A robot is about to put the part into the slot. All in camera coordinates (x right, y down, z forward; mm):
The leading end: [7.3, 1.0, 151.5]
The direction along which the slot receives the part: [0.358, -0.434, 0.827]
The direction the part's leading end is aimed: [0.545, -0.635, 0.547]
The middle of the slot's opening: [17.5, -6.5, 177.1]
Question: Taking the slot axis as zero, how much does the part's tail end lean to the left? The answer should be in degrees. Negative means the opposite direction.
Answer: 13

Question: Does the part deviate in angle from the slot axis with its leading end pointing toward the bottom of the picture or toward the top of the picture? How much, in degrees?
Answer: up, 18°

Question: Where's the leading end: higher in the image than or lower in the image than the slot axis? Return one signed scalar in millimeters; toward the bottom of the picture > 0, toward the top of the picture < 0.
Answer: -5.2
